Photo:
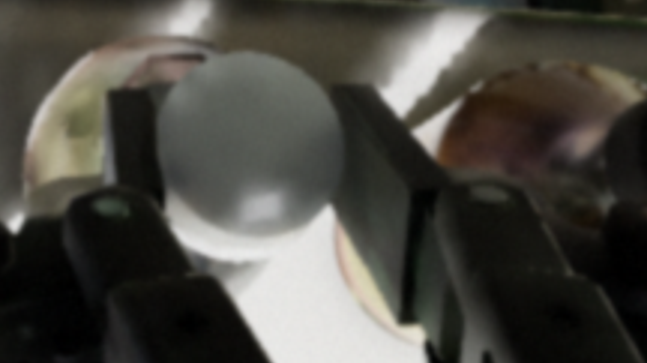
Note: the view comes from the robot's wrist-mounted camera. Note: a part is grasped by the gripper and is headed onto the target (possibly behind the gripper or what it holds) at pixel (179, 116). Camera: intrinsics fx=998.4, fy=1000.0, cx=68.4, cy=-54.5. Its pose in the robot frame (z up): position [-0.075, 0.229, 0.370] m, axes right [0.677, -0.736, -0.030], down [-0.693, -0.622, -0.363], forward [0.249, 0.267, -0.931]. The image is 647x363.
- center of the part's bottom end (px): (232, 169)
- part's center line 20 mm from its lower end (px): (254, 140)
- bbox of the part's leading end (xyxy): [145, 85, 321, 261]
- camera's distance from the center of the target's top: 18.9 cm
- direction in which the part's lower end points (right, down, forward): [-0.02, 0.43, 0.90]
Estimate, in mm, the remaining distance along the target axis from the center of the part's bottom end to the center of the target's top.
Unclear from nearly end-on: roughly 0 to 11 mm. A side view would help.
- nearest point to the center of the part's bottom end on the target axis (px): (182, 107)
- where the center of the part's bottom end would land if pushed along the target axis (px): (228, 176)
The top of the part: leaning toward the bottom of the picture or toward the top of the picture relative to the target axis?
up
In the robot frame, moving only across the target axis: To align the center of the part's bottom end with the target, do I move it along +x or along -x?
+x
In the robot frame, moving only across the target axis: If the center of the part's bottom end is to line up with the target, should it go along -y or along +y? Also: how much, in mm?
+y, 13.5 mm
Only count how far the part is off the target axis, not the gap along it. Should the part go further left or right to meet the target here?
left
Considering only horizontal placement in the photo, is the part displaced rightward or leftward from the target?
It's displaced rightward.
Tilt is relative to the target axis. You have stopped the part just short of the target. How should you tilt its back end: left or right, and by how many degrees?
Left, 3°
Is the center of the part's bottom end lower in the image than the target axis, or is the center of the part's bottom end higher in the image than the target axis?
lower
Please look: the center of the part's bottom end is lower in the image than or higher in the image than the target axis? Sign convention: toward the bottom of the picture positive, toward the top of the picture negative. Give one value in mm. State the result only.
10.9
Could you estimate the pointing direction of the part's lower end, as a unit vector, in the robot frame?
[-0.09, -0.01, -1.00]
